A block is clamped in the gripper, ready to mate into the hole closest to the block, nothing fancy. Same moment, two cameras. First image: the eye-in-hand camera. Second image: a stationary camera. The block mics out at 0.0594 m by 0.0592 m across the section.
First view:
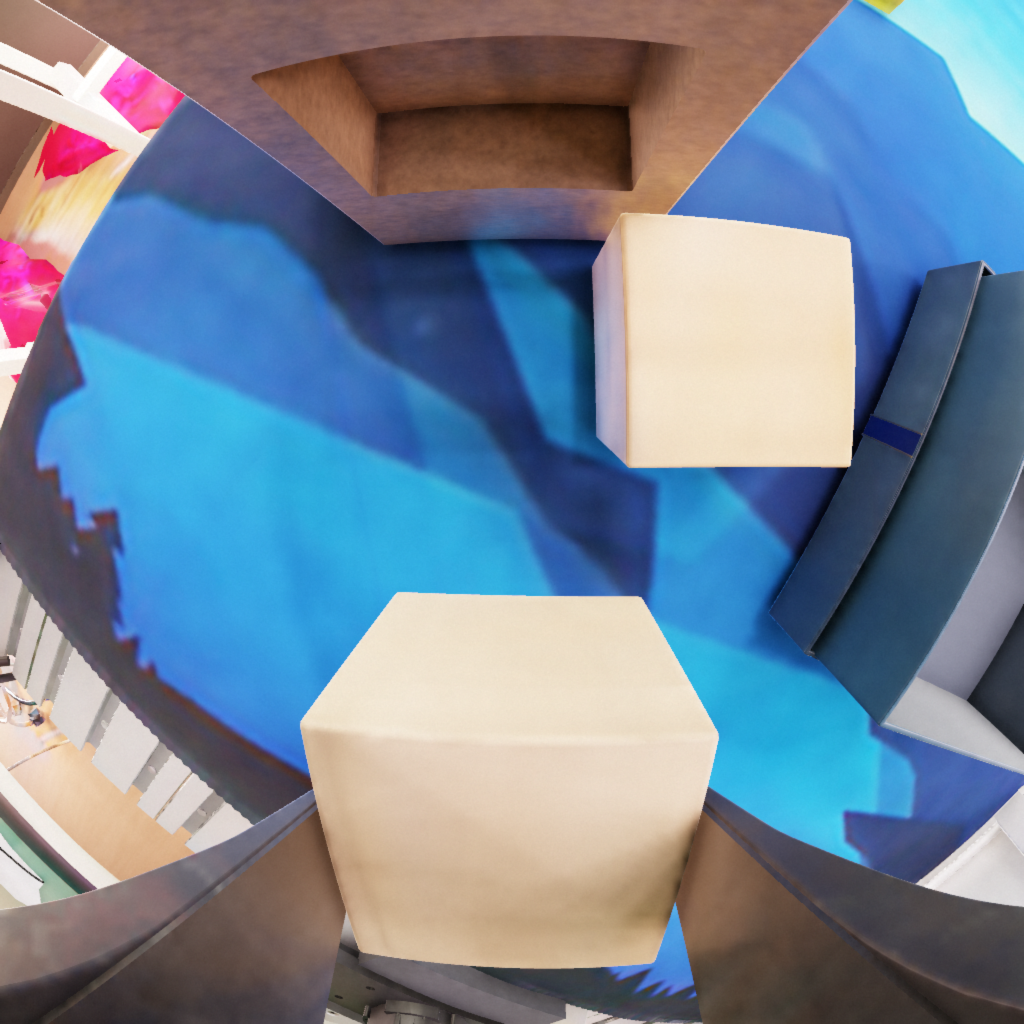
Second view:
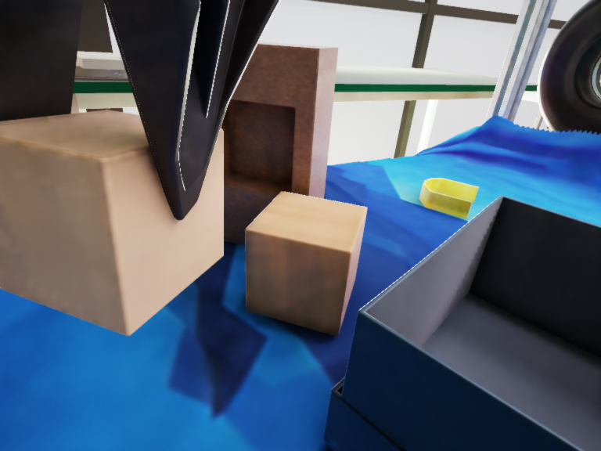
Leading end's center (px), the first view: (513, 647)
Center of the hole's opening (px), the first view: (488, 132)
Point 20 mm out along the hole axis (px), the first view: (487, 230)
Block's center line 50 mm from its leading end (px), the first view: (511, 840)
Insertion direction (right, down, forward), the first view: [0.00, -0.97, -0.25]
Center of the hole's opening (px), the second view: (251, 148)
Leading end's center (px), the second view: (167, 184)
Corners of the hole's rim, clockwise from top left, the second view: (208, 96), (295, 107), (291, 198), (214, 183)
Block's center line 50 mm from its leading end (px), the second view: (70, 224)
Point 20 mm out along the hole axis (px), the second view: (237, 156)
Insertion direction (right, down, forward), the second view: [0.34, -0.44, 0.83]
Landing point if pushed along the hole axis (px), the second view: (257, 137)
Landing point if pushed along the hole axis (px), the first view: (515, 111)
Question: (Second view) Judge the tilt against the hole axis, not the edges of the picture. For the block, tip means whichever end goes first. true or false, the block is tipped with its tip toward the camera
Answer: false
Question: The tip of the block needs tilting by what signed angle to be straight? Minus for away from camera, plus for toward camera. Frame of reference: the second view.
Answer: +2°
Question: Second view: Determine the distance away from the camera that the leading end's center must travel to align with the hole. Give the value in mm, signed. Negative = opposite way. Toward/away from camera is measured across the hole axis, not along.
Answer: 9
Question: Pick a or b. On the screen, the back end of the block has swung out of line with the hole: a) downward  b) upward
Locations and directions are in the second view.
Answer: b
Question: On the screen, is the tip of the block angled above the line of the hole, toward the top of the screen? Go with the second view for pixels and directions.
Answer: No
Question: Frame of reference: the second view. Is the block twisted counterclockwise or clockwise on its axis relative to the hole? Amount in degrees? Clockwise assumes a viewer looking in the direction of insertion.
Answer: 0°
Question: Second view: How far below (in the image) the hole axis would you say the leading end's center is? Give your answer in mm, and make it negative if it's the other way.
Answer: -4
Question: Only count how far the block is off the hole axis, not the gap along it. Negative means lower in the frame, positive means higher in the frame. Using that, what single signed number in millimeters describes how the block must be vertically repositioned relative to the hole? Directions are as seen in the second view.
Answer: -4 mm
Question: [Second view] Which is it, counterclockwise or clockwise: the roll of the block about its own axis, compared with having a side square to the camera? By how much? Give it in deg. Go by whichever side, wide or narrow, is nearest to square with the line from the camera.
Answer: Clockwise, 28°
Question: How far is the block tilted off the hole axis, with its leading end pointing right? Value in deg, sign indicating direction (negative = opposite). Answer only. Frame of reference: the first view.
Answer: 0
